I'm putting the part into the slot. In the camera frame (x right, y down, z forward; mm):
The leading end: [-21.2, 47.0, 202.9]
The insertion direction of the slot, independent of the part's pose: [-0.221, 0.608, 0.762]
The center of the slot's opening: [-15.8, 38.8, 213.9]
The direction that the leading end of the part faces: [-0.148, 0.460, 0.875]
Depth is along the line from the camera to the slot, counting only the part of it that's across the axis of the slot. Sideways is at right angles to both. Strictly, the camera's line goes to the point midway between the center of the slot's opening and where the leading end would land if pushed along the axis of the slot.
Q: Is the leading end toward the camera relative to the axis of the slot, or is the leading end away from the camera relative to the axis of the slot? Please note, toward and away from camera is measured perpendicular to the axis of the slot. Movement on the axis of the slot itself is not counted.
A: Toward
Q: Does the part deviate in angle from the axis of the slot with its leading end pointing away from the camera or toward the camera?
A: Away
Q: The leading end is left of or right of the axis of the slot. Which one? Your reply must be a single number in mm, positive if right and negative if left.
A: -2.6
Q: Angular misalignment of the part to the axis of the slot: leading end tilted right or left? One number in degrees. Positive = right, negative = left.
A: 1
